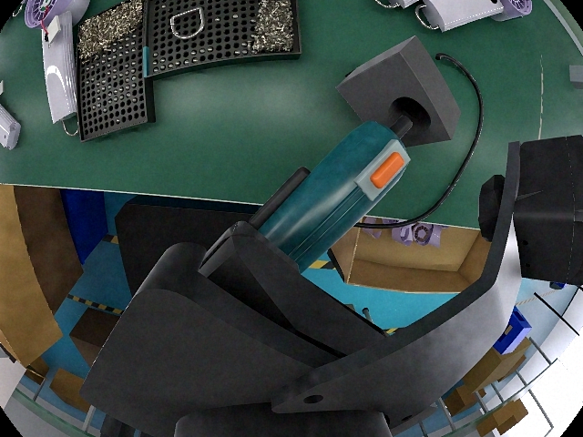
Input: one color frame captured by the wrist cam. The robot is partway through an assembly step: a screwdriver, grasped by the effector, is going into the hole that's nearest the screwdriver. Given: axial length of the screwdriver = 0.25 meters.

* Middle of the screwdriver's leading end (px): [406, 120]
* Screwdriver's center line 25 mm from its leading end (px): [381, 147]
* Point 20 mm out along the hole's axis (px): [397, 135]
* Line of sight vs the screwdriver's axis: 60.8 degrees
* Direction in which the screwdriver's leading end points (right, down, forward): [0.70, -0.71, -0.12]
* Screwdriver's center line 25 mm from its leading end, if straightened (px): [391, 145]
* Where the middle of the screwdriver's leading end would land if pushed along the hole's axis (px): [409, 116]
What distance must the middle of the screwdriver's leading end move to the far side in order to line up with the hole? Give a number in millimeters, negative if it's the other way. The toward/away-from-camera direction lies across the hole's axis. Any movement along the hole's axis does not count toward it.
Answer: 0.5
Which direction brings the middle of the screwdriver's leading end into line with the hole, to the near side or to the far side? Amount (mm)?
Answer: 0.5 mm to the far side
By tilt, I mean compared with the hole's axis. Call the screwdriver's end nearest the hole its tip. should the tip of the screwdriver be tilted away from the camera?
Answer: yes
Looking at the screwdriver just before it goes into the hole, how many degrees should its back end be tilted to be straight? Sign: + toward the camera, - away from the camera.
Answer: +19.2°
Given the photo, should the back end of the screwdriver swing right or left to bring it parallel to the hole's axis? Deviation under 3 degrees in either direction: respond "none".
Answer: Right
